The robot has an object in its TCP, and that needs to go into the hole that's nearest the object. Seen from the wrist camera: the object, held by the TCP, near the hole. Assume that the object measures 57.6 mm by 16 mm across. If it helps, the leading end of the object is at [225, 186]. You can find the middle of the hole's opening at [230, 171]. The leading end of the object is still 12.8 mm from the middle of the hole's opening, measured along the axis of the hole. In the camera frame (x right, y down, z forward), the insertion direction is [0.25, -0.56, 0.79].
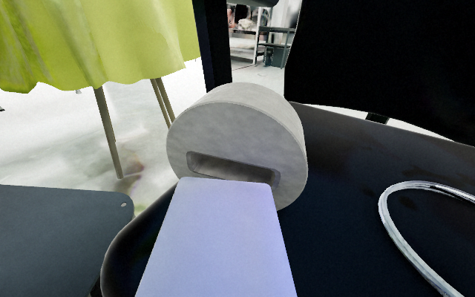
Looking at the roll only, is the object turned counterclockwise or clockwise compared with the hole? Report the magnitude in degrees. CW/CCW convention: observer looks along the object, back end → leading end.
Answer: 4° clockwise
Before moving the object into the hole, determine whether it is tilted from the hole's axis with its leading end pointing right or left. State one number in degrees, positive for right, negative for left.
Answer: -14
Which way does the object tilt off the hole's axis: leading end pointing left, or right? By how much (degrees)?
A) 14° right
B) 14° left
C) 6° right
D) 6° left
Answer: B
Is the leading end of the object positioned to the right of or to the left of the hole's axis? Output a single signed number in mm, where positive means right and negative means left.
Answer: 0.6
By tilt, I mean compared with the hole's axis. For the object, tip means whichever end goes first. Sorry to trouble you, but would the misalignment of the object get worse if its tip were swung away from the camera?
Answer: Yes
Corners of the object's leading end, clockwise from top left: [181, 174], [269, 182], [264, 196], [182, 190]
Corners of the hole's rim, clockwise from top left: [189, 151], [276, 170], [271, 190], [192, 171]
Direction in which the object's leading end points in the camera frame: [-0.02, -0.56, 0.83]
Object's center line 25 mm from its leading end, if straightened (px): [211, 221]
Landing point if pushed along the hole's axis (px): [231, 172]
